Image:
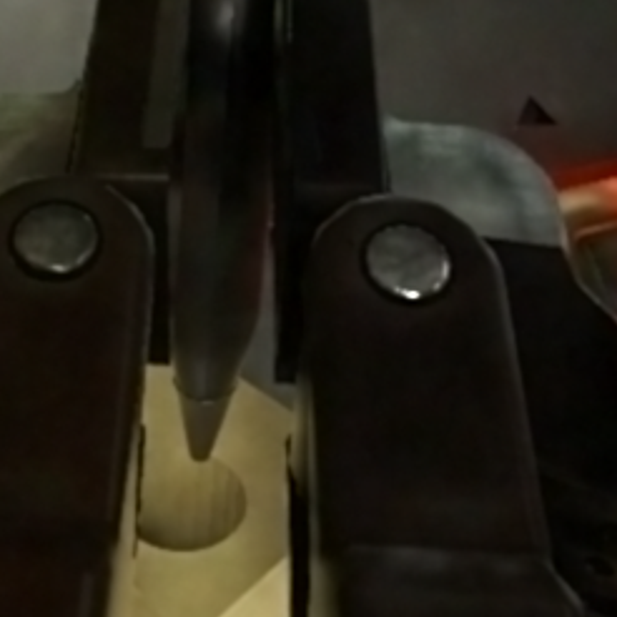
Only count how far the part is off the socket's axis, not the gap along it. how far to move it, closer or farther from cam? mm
closer, 3.1 mm
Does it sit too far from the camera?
Yes.
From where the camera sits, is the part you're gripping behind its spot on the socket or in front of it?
Behind
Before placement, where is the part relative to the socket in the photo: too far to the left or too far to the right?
It's too far to the right.
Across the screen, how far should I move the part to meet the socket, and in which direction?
1.8 mm to the left
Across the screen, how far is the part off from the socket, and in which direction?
1.8 mm to the right
